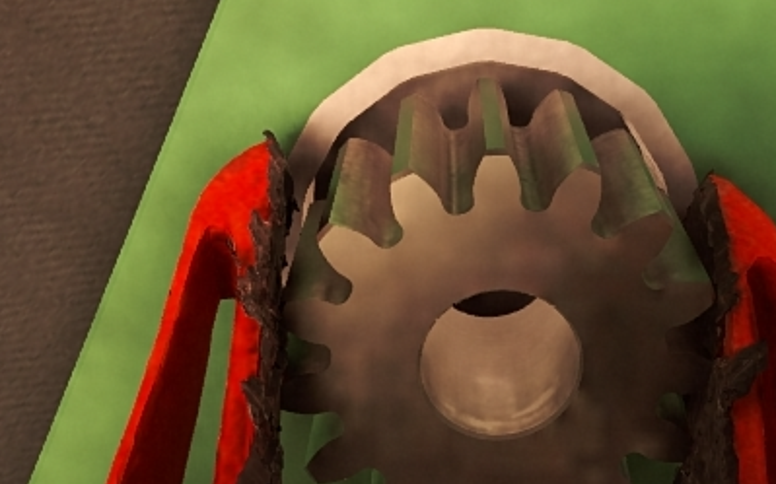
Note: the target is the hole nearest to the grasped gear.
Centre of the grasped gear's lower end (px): [490, 255]
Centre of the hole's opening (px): [489, 246]
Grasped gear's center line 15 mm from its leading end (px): [495, 315]
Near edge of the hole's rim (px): [457, 63]
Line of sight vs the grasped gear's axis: 23.8°
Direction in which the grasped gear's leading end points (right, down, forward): [-0.09, -0.23, 0.97]
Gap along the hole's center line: 2.7 mm
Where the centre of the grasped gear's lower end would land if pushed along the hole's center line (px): [489, 248]
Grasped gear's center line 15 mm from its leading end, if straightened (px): [498, 302]
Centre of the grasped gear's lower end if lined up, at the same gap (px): [490, 253]

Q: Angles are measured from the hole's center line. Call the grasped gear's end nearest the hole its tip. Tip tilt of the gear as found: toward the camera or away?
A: As found, the tip is tilted 5.0° toward the camera.

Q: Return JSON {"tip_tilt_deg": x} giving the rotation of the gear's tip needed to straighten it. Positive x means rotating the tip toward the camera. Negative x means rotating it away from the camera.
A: {"tip_tilt_deg": -5.0}

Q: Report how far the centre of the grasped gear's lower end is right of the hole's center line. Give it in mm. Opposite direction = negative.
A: -0.1
